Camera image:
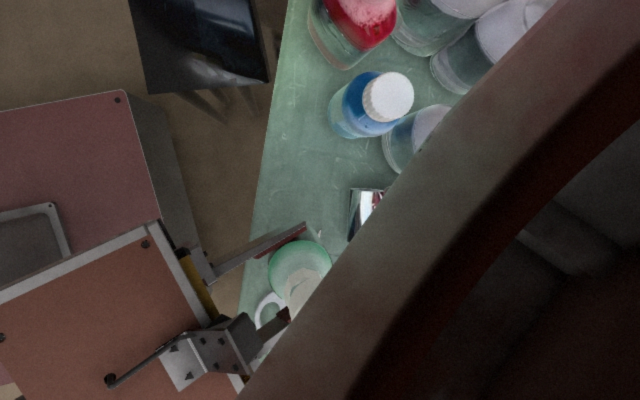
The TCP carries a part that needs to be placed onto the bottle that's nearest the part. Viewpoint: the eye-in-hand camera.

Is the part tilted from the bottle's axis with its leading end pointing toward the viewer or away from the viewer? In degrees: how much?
4° away

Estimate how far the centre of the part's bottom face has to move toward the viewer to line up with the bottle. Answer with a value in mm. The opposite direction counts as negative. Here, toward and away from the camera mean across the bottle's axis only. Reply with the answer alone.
+3.0

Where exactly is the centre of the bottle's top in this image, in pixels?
(307, 299)

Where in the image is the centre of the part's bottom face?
(316, 304)

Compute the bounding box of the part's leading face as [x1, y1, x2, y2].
[288, 277, 343, 331]

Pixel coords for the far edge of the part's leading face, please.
(323, 329)

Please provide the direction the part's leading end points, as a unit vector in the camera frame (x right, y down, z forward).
[-0.12, -0.06, 0.99]

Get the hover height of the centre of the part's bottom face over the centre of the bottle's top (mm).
3.5

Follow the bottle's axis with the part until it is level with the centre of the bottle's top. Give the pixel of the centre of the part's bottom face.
(315, 301)
